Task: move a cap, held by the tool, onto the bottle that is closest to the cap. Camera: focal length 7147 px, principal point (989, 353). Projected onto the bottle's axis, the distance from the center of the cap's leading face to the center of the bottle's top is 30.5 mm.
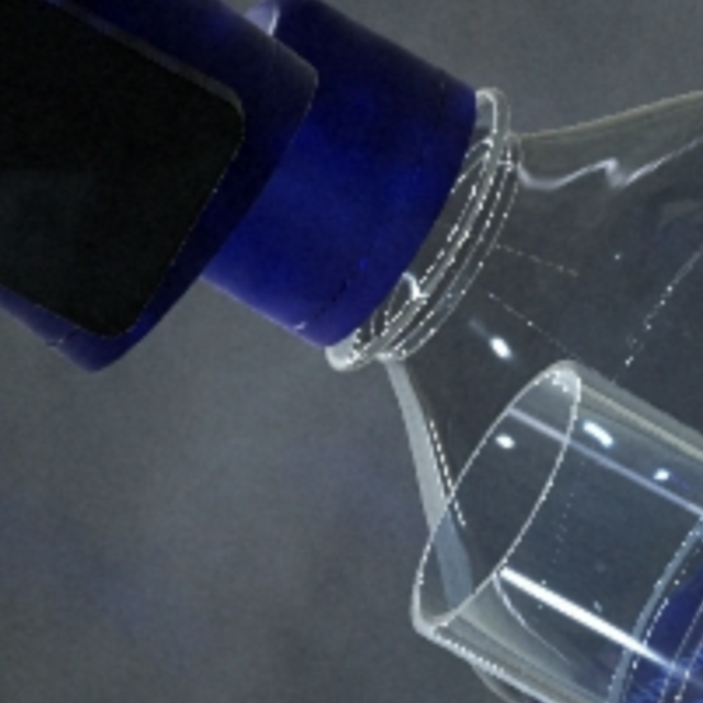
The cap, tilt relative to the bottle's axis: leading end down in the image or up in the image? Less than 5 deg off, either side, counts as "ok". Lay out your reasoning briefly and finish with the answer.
Leading end at (201, 221)
10 mm back along its center line: (101, 147)
If it were straight, that would be at (94, 160)
The difference has a component of 14.7 px up in the image
At about 12.56 px/mm, that's 14.7 / 12.56 = 1.2 mm
Its tail end leans asin(1.2 / 10) = 7° that way, so its leading end points down in the image
=> Down
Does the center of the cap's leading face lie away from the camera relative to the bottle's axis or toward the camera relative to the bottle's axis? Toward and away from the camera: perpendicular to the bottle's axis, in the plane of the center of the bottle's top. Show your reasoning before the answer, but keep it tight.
Leading end at (201, 221), bottle at (497, 496)
Gap along the axis ≈ 30.5 mm
Pushed straight on, it lands at (519, 403)
Its miss has a component of 27.5 px away from the camera
Scale that way ≈ 3.43 px/mm
Offset = 27.5 / 3.43 = 8.0 mm
=> Away
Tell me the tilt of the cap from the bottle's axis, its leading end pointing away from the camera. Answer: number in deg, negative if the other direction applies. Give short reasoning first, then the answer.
Leading end at (201, 221)
10 mm back along its center line: (101, 147)
If it were straight, that would be at (94, 160)
The difference has a component of 1.5 px away from the camera
At about 2.65 px/mm, that's 1.5 / 2.65 = 0.6 mm
Its tail end leans asin(0.6 / 10) = 3° that way, so its leading end points toward the camera
=> -3
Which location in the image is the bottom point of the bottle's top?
(418, 634)
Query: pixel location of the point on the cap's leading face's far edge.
(172, 207)
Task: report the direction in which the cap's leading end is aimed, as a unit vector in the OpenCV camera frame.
[0.77, 0.59, 0.26]
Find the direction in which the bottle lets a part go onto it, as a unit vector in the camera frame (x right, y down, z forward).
[0.81, 0.48, 0.33]
